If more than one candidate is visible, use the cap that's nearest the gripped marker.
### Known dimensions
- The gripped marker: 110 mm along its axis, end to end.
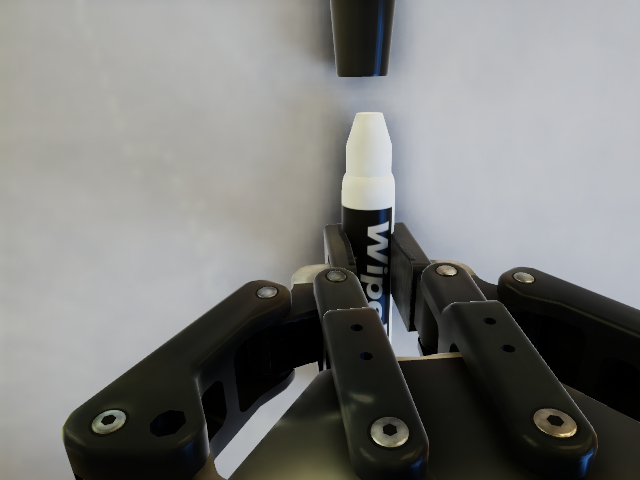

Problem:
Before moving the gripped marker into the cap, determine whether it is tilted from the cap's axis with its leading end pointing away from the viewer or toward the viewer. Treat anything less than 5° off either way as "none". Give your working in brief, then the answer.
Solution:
Leading end at [369, 113]
50 mm back along its center line: [366, 264]
If it were straight, that would be at [367, 262]
The difference has a component of 1.6 px toward the viewer
At about 1.15 px/mm, that's 1.6 / 1.15 = 1.4 mm
Its back end leans asin(1.4 / 50) = 2° that way, so its leading end points away from the viewer
=> none
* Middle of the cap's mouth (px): [362, 74]
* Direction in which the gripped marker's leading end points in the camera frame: [-0.02, -0.95, -0.32]
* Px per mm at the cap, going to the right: 3.4

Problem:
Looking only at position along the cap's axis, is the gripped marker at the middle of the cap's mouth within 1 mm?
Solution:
No
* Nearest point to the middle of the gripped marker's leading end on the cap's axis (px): [361, 113]
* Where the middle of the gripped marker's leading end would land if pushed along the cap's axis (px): [369, 74]
